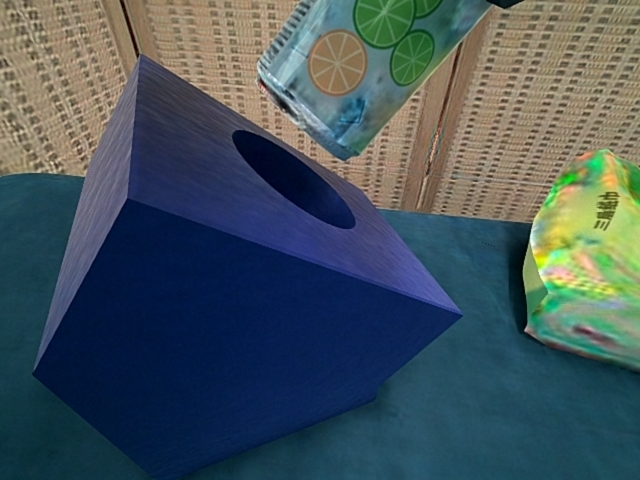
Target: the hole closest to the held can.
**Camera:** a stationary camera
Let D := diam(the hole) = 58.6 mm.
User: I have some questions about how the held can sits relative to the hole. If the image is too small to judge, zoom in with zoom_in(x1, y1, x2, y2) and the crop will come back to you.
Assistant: zoom_in(110, 0, 500, 390)
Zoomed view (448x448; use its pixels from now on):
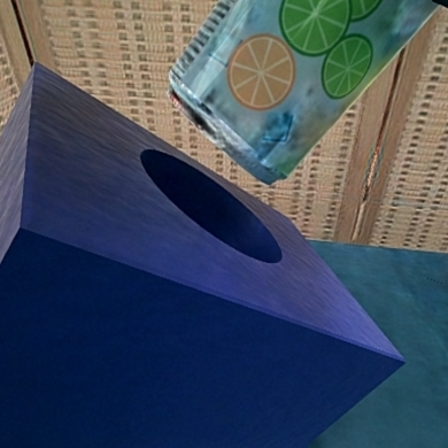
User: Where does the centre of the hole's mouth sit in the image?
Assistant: [216, 204]
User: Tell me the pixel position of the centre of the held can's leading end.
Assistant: [220, 140]
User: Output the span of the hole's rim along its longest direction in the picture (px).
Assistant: 176
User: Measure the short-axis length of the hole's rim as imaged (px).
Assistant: 45
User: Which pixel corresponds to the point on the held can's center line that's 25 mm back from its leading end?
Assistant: [265, 84]
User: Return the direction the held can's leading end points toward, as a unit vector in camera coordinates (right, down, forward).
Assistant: [-0.65, 0.69, 0.31]
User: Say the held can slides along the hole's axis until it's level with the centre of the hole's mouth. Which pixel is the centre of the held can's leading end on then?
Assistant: [197, 173]
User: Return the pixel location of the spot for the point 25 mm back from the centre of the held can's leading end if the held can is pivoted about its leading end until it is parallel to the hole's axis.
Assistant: [262, 81]
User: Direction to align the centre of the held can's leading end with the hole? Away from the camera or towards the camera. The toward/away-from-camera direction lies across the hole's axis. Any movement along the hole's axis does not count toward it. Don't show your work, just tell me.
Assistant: towards
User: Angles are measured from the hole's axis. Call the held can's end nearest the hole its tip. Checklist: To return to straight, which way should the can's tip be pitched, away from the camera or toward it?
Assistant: The tip should be pitched 2° away from the camera.
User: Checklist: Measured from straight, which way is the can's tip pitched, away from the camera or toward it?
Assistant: The tip is pitched 2° toward the camera.
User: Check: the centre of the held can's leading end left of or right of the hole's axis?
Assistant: left
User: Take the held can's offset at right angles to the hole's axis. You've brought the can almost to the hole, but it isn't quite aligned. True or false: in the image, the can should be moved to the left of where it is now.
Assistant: False
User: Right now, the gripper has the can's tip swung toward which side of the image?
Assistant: Left
